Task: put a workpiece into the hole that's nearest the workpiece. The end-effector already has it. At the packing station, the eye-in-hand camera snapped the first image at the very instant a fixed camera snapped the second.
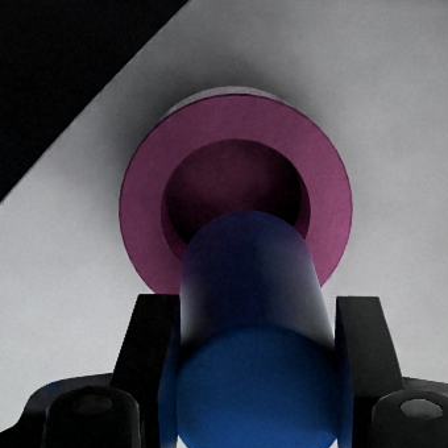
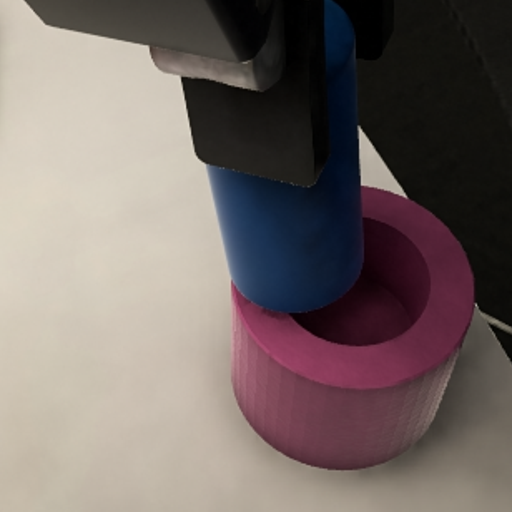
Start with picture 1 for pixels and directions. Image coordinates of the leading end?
(247, 271)
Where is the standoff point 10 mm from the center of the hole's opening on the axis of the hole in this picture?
(236, 221)
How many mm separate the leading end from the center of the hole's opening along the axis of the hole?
3.3 mm
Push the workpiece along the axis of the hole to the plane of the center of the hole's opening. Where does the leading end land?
(246, 267)
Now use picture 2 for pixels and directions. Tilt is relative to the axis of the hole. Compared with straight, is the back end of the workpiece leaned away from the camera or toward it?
Away from the camera
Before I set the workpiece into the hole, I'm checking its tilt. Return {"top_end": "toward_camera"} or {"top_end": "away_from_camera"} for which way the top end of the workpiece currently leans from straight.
{"top_end": "away_from_camera"}
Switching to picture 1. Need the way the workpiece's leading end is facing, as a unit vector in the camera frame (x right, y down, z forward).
[0.03, -0.41, 0.91]
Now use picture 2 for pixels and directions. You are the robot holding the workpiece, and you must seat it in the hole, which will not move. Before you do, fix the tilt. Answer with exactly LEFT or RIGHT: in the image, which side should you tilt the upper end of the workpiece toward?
RIGHT
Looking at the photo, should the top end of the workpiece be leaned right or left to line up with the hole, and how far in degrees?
Right, 8°
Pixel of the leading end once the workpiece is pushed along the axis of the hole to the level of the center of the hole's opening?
(294, 267)
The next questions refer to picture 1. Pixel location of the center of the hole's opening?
(235, 213)
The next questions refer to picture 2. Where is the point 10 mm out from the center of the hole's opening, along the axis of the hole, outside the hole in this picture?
(357, 251)
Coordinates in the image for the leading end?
(295, 259)
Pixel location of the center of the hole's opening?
(352, 278)
